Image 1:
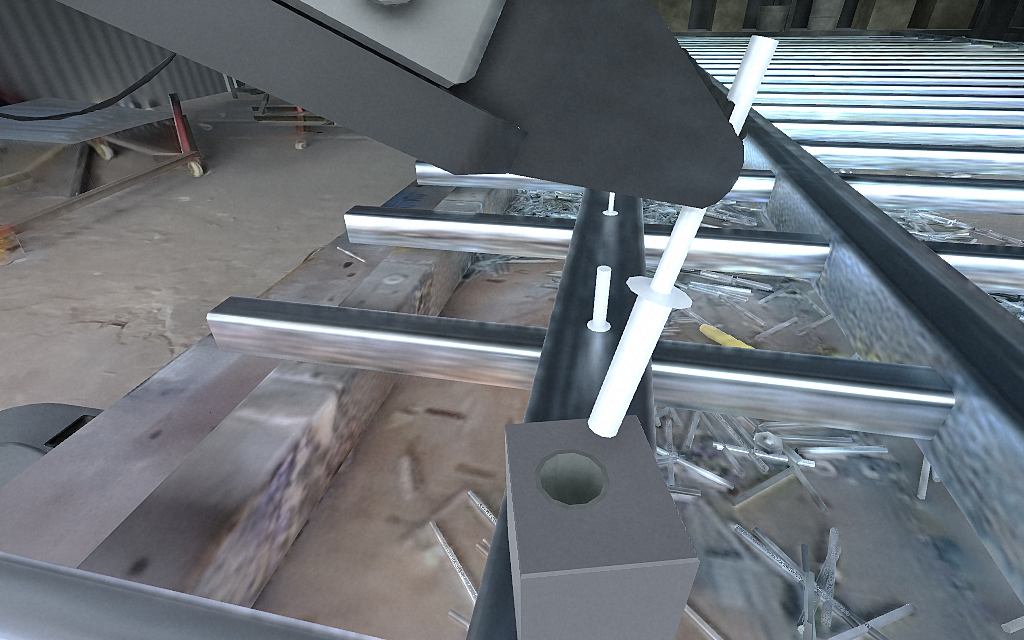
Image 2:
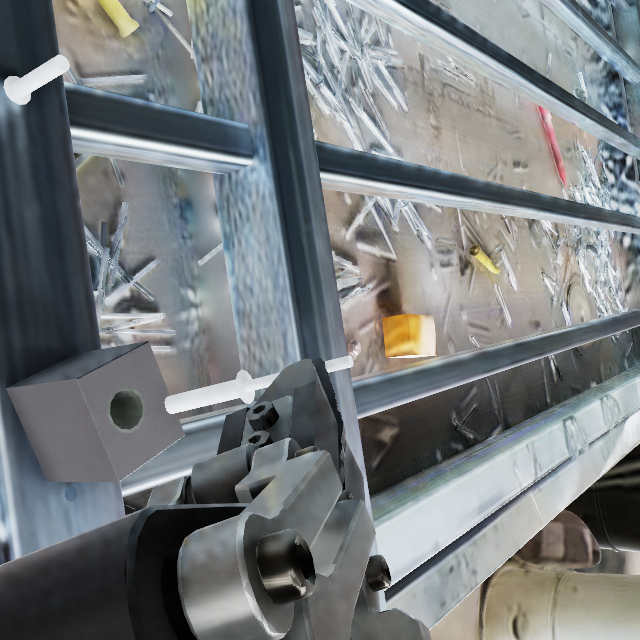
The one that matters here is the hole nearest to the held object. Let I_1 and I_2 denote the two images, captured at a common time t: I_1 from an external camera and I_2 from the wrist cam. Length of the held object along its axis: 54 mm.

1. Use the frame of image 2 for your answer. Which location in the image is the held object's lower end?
(170, 405)
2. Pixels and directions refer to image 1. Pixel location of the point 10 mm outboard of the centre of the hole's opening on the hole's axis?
(574, 436)
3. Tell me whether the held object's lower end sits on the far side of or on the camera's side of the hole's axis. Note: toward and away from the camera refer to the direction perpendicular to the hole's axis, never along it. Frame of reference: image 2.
far side
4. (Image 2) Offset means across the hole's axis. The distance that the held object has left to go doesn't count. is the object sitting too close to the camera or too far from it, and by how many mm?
too far from the camera, 4.2 mm
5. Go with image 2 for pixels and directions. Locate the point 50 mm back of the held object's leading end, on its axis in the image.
(335, 364)
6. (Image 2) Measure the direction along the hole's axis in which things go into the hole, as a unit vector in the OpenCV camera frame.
[-0.79, 0.13, 0.59]
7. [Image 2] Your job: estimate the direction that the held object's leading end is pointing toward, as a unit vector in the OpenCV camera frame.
[-0.89, 0.25, 0.39]
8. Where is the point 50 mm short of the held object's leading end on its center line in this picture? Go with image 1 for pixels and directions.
(747, 80)
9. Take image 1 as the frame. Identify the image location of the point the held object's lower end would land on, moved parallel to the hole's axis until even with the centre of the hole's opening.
(596, 482)
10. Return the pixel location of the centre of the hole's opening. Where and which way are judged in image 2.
(126, 409)
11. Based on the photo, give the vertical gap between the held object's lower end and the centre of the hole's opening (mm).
13.2 mm
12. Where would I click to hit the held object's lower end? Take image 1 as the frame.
(602, 426)
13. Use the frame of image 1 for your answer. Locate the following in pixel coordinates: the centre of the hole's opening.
(571, 477)
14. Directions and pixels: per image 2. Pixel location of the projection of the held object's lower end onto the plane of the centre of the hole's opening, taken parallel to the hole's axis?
(138, 407)
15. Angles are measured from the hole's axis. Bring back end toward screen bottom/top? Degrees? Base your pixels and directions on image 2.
Toward screen bottom, 7°
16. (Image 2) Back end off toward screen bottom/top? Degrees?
Toward screen top, 7°
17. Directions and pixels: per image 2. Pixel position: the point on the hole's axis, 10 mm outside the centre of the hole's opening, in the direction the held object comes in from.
(150, 407)
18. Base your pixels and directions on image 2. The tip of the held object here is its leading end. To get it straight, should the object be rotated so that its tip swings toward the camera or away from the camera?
Away from the camera
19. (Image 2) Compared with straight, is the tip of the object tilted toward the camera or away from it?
The tip is tilted 12° toward the camera.
